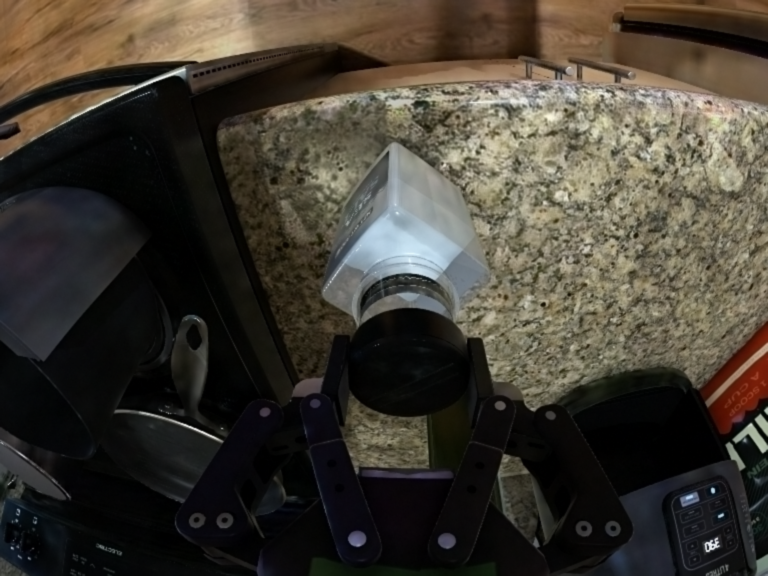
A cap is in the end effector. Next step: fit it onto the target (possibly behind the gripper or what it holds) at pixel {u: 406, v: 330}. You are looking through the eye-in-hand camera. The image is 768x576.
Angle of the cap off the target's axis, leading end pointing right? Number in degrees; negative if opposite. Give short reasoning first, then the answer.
Leading end at (408,351)
10 mm back along its center line: (408,367)
If it were straight, that would be at (408,367)
The difference has a component of 0.3 px left
At about 2.22 px/mm, that's 0.3 / 2.22 = 0.1 mm
Its back end leans asin(0.1 / 10) = 1° that way, so its leading end points right
So: +1
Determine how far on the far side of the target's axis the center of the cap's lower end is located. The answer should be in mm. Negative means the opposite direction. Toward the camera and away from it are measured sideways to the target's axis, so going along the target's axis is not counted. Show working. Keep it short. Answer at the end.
Leading end at (408,351), target at (406,330)
Gap along the axis ≈ 11.2 mm
Pushed straight on, it lands at (408,335)
Its miss has a component of 4.8 px away from the camera
Scale that way ≈ 1.5 px/mm
Offset = 4.8 / 1.5 = 3.2 mm
So: +3.2
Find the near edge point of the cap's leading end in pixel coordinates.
(407,306)
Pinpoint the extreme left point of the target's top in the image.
(356,331)
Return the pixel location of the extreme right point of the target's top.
(456,328)
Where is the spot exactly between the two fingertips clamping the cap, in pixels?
(408,347)
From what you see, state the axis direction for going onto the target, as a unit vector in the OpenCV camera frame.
[0.02, -0.59, 0.80]
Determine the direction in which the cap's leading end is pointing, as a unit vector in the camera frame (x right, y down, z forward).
[0.04, -0.60, 0.80]
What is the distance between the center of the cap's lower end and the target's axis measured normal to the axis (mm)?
3.2 mm
